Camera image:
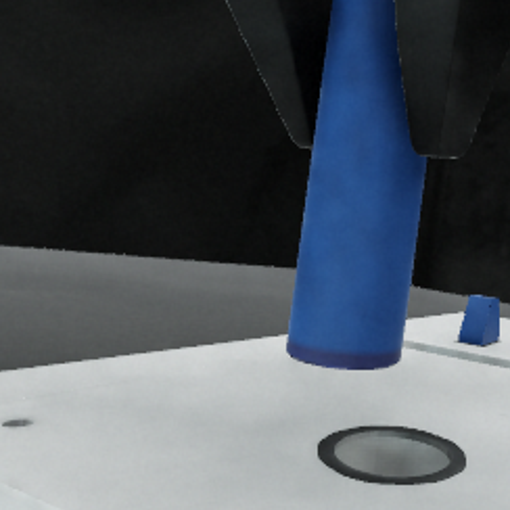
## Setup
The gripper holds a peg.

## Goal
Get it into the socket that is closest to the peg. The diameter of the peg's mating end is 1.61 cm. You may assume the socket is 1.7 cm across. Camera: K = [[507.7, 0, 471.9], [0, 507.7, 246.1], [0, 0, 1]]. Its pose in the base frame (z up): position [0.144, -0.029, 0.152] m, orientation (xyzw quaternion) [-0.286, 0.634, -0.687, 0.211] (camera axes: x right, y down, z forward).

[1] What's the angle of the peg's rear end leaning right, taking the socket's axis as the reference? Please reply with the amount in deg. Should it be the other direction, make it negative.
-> 0
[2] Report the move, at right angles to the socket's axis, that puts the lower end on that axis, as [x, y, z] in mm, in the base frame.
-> [-4.5, -7.7, 0.0]
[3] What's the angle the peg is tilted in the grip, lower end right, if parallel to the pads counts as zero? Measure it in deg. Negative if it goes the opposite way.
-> 1
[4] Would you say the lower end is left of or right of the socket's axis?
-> left
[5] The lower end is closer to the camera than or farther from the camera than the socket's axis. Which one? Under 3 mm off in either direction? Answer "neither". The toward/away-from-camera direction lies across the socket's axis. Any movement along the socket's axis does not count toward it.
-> neither
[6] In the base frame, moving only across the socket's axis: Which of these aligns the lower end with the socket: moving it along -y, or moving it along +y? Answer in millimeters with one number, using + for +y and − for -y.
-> -7.7
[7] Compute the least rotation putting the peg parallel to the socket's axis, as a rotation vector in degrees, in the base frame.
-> [0, 0, 0]
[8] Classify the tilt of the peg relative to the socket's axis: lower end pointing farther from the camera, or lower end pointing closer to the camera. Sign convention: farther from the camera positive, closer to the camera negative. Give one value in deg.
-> 1
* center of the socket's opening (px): [393, 451]
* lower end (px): [344, 356]
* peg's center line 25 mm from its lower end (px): [367, 183]
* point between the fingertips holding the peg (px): [369, 151]
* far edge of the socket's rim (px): [393, 431]
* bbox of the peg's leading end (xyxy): [285, 344, 400, 371]
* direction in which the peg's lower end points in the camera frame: [-0.13, 0.99, -0.02]
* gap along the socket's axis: 13.4 mm
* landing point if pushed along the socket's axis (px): [331, 451]
